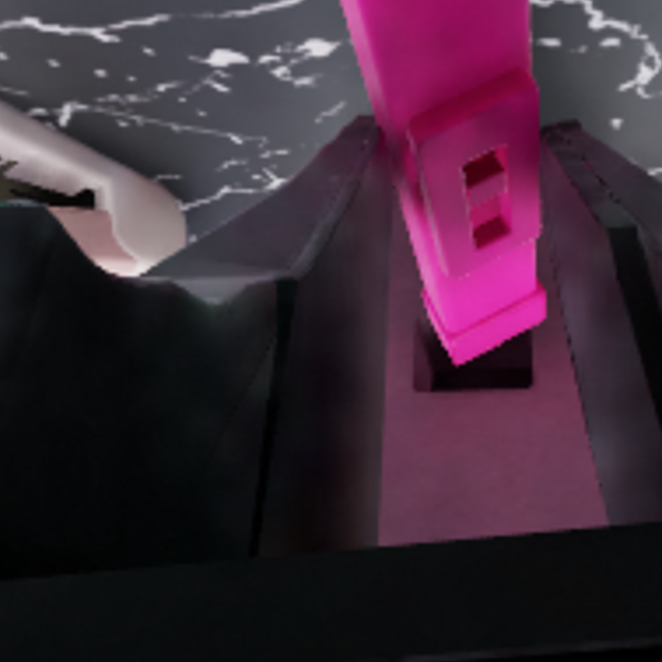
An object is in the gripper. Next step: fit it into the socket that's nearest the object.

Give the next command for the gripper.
Tilt the object's rear end 6° further from the camera, pivoting on its leading end. Twist it 28° clockwise, as seen from its rear end. Move the object 5.0 mm to the left and 4.3 mm nearer to the camera. Then push it straight in.
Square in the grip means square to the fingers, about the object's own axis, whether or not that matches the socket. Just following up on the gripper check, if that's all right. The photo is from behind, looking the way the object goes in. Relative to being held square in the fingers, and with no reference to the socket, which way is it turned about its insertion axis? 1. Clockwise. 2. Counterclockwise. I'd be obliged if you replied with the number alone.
2
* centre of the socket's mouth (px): x=472, y=351
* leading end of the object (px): x=487, y=316
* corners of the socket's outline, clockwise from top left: x=415, y=316, x=530, y=312, x=533, y=388, x=411, y=392
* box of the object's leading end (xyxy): [426, 266, 548, 369]
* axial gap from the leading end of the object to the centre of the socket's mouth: 7.7 mm
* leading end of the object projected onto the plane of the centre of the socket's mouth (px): x=489, y=330
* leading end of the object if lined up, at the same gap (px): x=469, y=337
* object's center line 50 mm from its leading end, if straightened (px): x=466, y=199
